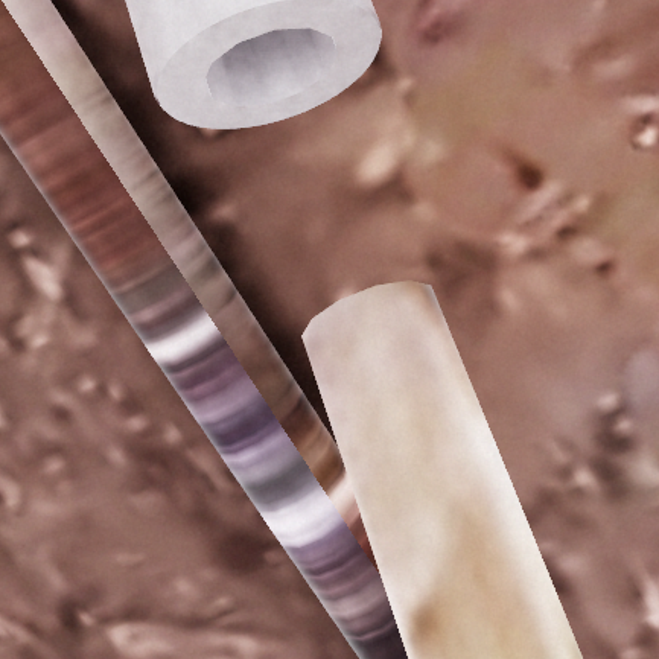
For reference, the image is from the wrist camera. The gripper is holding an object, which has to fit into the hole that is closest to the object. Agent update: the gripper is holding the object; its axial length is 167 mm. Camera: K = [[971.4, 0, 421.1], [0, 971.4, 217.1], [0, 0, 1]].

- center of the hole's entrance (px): (272, 69)
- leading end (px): (369, 316)
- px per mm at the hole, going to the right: 7.1
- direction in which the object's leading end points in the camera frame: [-0.35, -0.83, 0.44]
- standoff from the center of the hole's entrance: 37.8 mm
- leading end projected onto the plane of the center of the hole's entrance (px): (283, 74)
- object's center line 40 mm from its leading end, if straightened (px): (479, 627)
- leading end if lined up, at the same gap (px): (358, 315)

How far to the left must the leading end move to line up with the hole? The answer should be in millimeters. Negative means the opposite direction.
1.3

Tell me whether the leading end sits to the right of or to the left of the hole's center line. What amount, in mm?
right, 1.3 mm

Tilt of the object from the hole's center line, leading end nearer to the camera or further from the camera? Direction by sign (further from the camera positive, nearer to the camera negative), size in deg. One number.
8

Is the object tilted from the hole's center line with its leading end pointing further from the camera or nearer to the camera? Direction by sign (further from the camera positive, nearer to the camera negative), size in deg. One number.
8

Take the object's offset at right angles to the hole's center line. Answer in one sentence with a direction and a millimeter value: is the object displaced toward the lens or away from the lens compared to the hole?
It is displaced 2.4 mm away from the lens.

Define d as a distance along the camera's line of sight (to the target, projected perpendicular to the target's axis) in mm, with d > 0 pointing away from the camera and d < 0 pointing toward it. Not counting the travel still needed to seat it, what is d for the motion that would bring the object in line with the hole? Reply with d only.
-2.4
